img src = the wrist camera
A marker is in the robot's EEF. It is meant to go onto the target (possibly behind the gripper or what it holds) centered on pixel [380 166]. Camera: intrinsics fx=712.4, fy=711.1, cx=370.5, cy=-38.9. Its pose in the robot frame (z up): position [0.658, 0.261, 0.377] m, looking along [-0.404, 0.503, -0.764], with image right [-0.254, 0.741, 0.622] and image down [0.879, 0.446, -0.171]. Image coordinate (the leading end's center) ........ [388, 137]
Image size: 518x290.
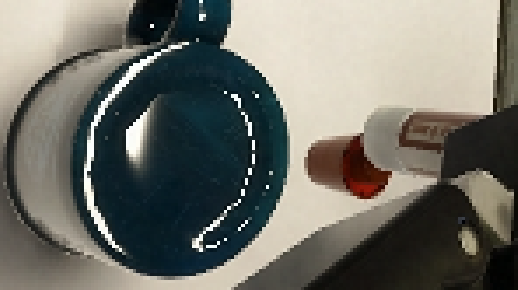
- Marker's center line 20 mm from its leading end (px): [431, 143]
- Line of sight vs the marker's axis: 35°
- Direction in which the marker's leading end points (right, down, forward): [-0.54, 0.12, 0.83]
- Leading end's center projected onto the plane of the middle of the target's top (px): [381, 136]
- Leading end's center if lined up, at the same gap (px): [387, 167]
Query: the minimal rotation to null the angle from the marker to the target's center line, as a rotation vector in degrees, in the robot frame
[-4, -5, 0]
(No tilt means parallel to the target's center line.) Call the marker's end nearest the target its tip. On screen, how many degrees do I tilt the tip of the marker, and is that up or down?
4°, down
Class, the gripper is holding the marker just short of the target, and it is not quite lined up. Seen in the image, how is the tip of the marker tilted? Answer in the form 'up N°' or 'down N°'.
up 4°
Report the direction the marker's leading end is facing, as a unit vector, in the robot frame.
[-0.09, 0.07, -0.99]
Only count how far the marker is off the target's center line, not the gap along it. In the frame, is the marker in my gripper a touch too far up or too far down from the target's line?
up
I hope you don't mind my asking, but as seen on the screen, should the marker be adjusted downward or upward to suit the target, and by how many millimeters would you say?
Downward, 8.3 mm
